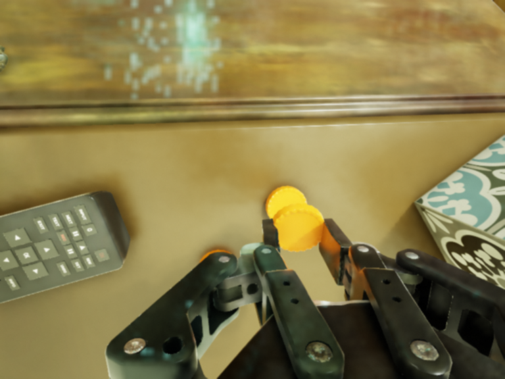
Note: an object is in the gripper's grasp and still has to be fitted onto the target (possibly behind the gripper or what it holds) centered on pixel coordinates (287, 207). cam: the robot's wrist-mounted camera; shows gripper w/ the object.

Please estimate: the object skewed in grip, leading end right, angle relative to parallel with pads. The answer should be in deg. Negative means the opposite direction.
0.5
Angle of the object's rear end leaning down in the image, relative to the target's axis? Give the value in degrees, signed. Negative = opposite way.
14.9
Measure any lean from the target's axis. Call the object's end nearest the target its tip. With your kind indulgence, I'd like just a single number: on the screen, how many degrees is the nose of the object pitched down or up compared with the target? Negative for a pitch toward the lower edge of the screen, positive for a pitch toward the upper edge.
+14.9°
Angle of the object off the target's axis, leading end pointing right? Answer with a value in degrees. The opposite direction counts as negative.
8.7
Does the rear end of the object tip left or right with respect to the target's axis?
left
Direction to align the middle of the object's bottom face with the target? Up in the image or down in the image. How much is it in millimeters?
down, 6.2 mm
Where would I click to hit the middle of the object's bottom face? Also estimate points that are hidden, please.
x=296, y=224
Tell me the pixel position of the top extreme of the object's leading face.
x=299, y=202
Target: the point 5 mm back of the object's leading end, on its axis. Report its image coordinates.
x=298, y=230
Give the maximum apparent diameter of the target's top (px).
41 px
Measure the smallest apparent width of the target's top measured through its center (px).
37 px
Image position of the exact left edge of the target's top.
x=267, y=209
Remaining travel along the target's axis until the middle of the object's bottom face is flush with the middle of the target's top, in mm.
46.7 mm
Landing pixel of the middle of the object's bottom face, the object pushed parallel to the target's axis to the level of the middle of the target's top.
x=277, y=200
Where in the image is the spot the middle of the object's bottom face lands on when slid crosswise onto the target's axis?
x=309, y=233
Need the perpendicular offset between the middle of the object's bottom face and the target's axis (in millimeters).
10.3 mm
